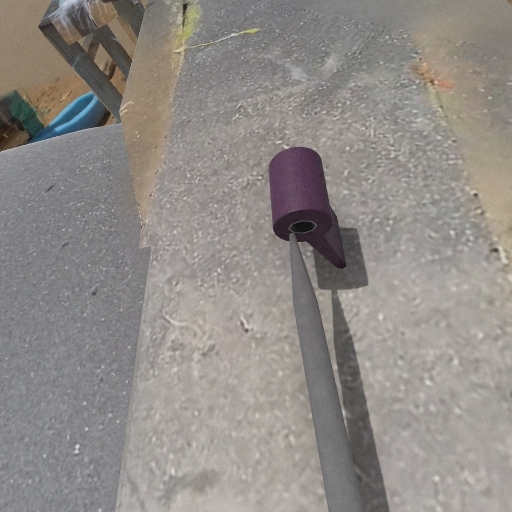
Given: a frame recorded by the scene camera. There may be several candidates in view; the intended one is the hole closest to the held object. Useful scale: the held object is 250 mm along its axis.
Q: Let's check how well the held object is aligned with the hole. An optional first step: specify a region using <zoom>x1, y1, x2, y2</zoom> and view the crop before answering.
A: <zoom>240, 180, 350, 290</zoom>
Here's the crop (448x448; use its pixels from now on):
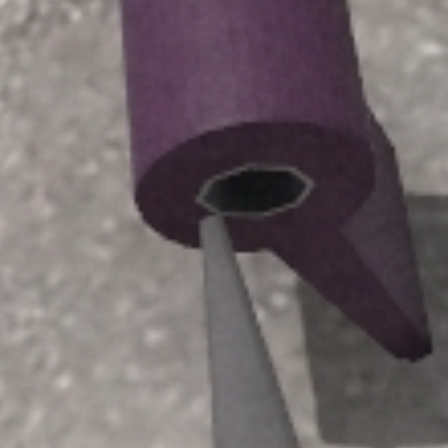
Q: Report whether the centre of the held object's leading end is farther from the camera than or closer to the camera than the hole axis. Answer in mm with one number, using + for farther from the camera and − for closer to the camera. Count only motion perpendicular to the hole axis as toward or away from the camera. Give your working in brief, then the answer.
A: Leading end at x=211, y=220, hole at x=254, y=192
Gap along the axis ≈ 1.4 mm
Pushed straight in, it lands at x=210, y=206
Its miss has a component of 9.0 px farther from the camera
Scale that way ≈ 6.22 px/mm
Offset = 9.0 / 6.22 = 1.4 mm
Answer: 1.4
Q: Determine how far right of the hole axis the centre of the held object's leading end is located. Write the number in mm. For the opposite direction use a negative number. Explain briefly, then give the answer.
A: Leading end at x=211, y=220, hole at x=254, y=192
Gap along the axis ≈ 1.4 mm
Pushed straight in, it lands at x=210, y=206
Its miss has a component of 46.1 px left
Scale that way ≈ 11.68 px/mm
Offset = 46.1 / 11.68 = 3.9 mm
Answer: -3.9
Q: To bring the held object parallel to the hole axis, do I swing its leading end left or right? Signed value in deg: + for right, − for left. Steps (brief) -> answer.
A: Leading end at x=211, y=220
10 mm back along its center line: x=232, y=328
If it were straight, that would be at x=222, y=322
The difference has a component of 9.0 px right
At about 12.08 px/mm, that's 9.0 / 12.08 = 0.7 mm
Its back end leans asin(0.7 / 10) = 4° that way, so its leading end points left
Answer: 4
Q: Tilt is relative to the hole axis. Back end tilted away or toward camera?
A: away
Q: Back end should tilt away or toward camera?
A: toward
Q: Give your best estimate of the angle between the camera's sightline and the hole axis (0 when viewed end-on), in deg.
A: 57°
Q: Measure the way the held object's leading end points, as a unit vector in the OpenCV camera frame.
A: [-0.13, -0.93, 0.34]
